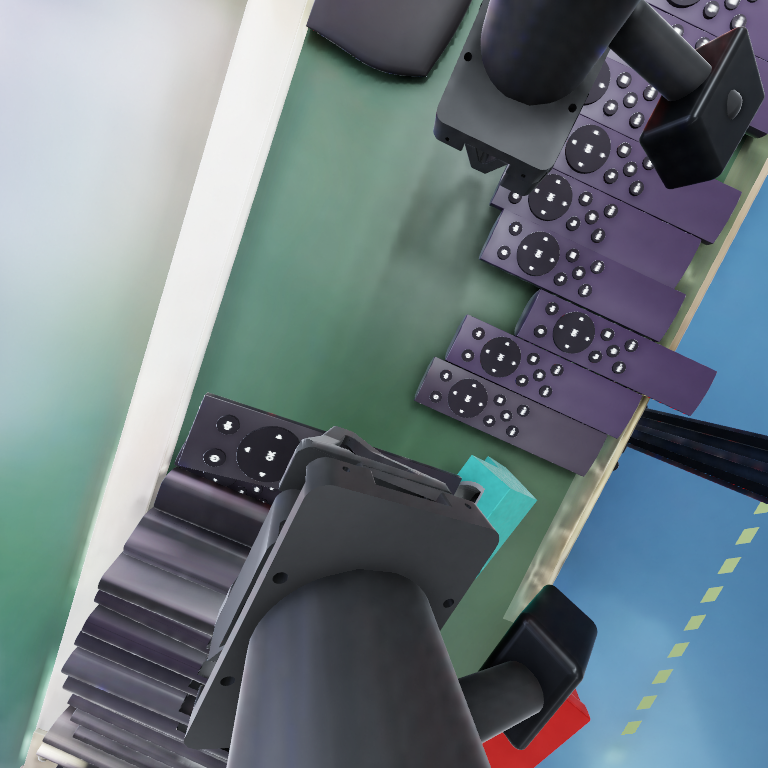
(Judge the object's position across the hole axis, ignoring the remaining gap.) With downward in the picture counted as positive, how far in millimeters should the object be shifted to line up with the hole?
+6 mm
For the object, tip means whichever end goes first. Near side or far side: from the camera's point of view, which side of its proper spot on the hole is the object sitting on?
Far side
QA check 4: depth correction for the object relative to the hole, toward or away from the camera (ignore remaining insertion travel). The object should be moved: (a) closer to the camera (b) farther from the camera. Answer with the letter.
a
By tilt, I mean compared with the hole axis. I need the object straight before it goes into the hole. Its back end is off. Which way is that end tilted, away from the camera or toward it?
Away from the camera.
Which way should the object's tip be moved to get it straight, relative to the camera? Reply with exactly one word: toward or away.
away
